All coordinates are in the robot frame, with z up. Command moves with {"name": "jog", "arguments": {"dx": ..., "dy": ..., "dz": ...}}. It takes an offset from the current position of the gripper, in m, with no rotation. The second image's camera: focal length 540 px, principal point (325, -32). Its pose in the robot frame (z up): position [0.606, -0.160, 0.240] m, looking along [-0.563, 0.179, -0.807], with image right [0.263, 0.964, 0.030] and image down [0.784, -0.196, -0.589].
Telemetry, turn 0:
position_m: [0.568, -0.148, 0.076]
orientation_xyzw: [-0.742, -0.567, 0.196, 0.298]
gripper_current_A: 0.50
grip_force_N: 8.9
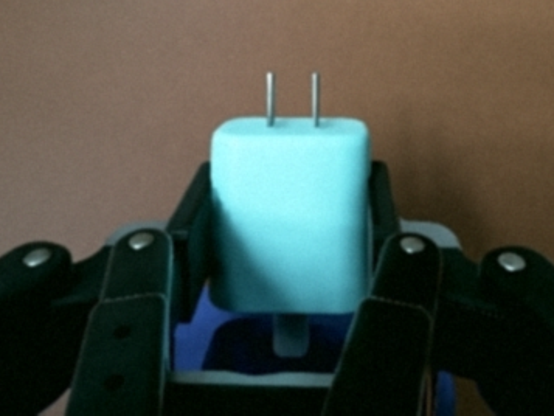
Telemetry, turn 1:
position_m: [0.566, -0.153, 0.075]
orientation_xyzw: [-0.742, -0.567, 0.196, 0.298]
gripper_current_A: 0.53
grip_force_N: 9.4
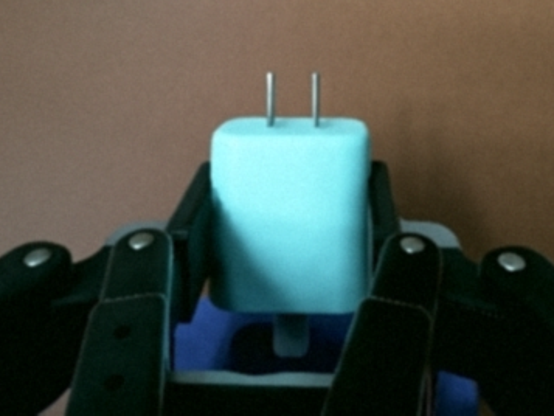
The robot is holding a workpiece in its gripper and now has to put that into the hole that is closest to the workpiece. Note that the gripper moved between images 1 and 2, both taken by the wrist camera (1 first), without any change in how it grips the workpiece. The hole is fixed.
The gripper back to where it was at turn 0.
{"name": "jog", "arguments": {"dx": 0.002, "dy": 0.005, "dz": 0.001}}
